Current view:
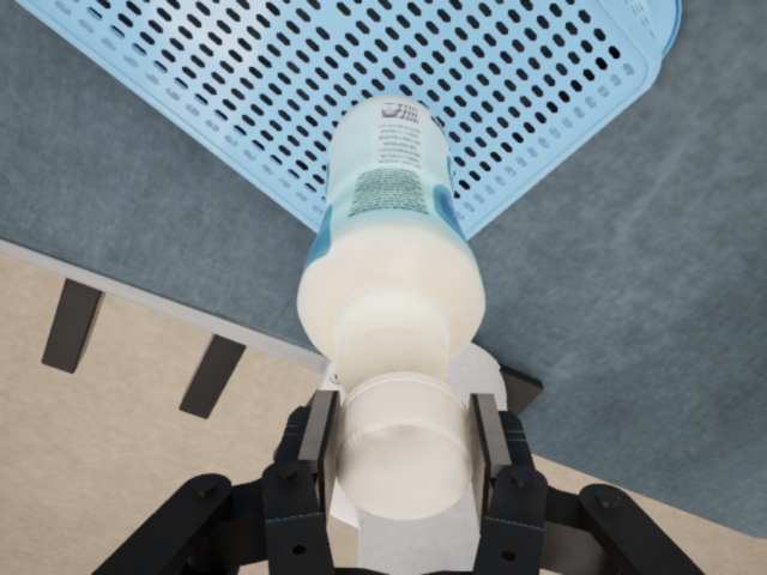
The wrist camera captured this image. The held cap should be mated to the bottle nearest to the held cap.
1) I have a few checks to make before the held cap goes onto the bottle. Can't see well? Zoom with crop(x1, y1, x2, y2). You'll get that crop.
crop(280, 270, 510, 500)
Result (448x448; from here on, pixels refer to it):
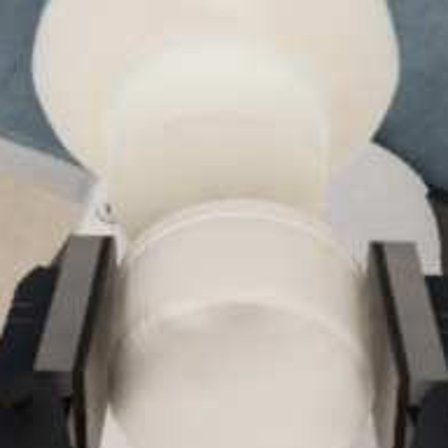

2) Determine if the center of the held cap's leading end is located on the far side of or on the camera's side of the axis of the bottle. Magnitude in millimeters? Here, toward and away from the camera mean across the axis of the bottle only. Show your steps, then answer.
Leading end at (239, 299), bottle at (217, 196)
Gap along the axis ≈ 9.5 mm
Pushed straight on, it lands at (238, 255)
Its miss has a component of 59.6 px away from the camera
Scale that way ≈ 4.5 px/mm
Offset = 59.6 / 4.5 = 13.2 mm
Final answer: far side, 13.2 mm

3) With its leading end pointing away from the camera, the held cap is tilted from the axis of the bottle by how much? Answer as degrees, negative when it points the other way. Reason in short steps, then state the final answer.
If it were straight, the held cap would be seen about 48° from end-on
It's seen about 42° from end-on
Its back end leans 48 - 42 = 6° towards the camera, so its leading end points away from the camera
Final answer: 6

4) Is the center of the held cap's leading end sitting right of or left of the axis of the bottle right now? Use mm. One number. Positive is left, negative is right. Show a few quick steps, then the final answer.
Leading end at (239, 299), bottle at (217, 196)
Gap along the axis ≈ 9.5 mm
Pushed straight on, it lands at (238, 255)
Its miss has a component of 19.6 px right
Scale that way ≈ 6.26 px/mm
Offset = 19.6 / 6.26 = 3.1 mm
Final answer: -3.1
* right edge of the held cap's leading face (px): (368, 299)
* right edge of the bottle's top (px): (329, 193)
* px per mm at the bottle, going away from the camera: 4.7
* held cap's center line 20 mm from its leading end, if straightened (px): (243, 405)
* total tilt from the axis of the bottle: 6 deg
